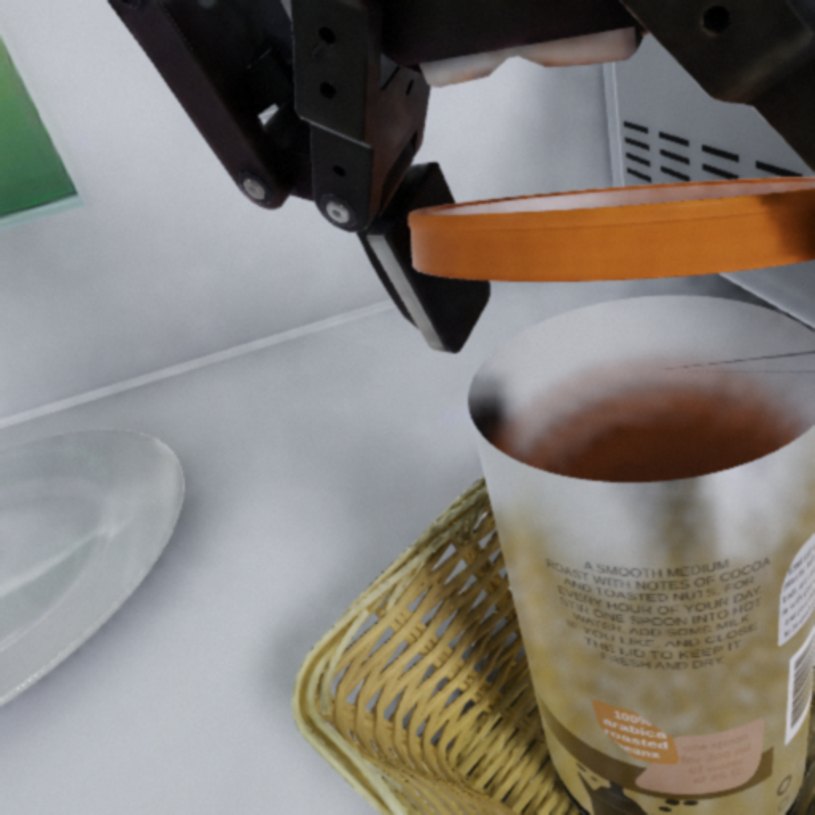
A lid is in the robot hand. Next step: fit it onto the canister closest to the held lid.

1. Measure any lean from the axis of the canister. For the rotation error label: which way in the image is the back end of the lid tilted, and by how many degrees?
Right, 5°
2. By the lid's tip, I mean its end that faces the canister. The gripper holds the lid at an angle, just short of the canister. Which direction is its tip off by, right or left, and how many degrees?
Left, 5 degrees
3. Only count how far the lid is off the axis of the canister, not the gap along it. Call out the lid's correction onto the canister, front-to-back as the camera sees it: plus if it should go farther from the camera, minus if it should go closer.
+3 mm
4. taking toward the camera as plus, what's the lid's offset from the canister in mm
+3 mm
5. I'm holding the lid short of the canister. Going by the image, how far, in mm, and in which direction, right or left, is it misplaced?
2 mm, left
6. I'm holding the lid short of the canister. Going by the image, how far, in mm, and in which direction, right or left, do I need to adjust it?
2 mm, right
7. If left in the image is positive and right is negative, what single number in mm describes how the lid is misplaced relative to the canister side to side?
+2 mm
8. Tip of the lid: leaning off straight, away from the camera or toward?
Toward
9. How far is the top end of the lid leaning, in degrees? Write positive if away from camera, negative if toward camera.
+15°
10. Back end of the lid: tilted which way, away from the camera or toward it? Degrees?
Away from the camera, 15°
